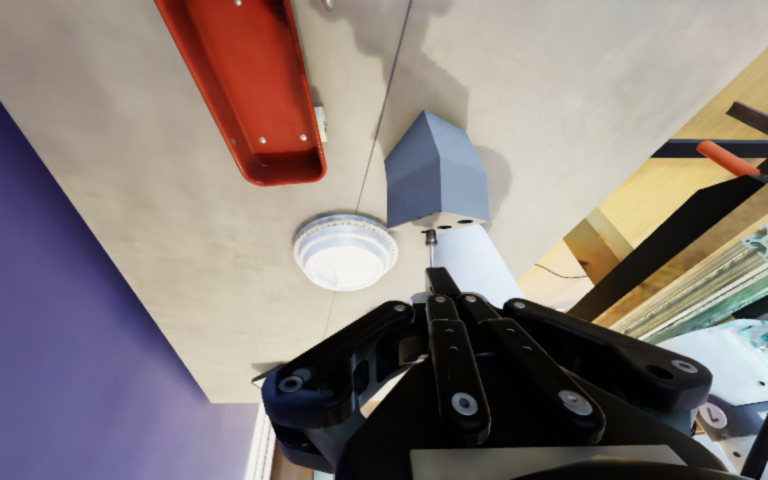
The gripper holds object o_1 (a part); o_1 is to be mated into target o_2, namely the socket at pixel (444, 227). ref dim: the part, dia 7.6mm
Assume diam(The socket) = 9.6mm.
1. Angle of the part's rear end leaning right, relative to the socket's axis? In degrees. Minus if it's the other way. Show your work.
Leading end at [430, 231]
20 mm back along its center line: [432, 261]
If it were straight, that would be at [431, 262]
The difference has a component of 1.2 px right
At about 1.65 px/mm, that's 1.2 / 1.65 = 0.7 mm
Its rear end leans asin(0.7 / 20) = 2° that way, so its leading end points left
Answer: 2
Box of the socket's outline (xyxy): [436, 225, 452, 228]
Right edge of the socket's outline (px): [452, 227]
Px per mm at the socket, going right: 1.6
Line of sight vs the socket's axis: 77°
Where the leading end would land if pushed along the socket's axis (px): [430, 226]
